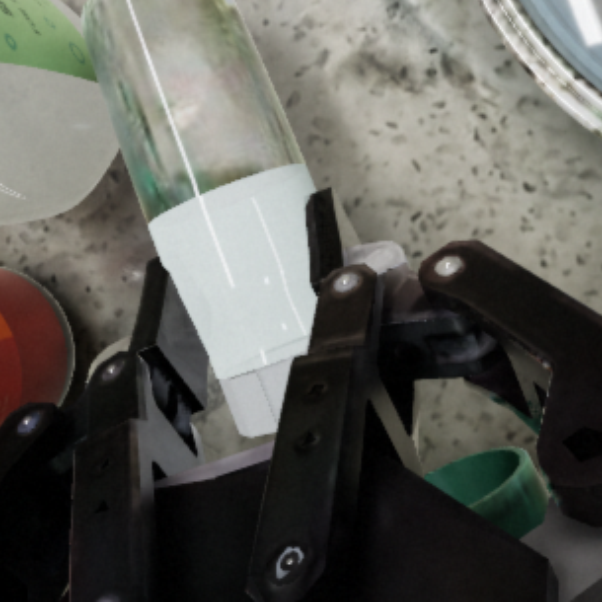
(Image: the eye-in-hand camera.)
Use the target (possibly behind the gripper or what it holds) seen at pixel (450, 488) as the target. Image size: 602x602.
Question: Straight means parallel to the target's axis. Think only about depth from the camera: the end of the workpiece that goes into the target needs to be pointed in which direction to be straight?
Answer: Toward the camera
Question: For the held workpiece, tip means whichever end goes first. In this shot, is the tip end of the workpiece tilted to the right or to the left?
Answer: It's tilted to the left.
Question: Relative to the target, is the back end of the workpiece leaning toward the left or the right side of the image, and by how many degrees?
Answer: Toward the right side, 6 degrees
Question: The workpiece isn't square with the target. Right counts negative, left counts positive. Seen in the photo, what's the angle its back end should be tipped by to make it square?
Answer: 6°
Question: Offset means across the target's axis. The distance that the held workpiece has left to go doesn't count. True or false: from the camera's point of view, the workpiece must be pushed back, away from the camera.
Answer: True
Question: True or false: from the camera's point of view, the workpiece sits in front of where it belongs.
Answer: True
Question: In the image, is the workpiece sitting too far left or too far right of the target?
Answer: Left
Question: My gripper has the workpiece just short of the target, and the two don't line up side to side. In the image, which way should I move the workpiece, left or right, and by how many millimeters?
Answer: Right, 21.7 mm
